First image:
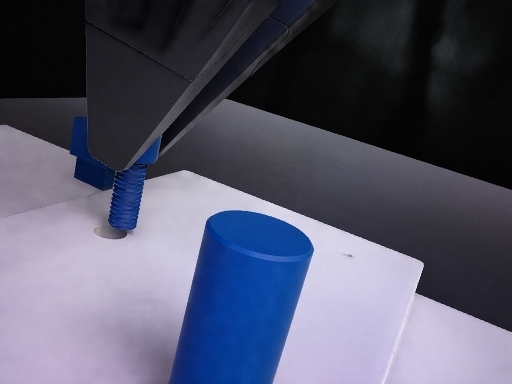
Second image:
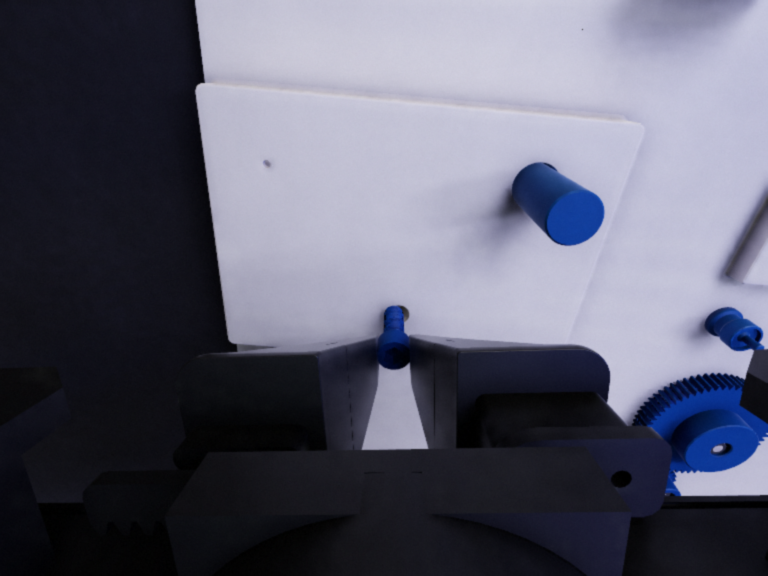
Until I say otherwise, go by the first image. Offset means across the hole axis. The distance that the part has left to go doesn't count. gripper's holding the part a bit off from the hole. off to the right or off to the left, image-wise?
to the right
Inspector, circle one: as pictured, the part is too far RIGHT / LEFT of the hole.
Right
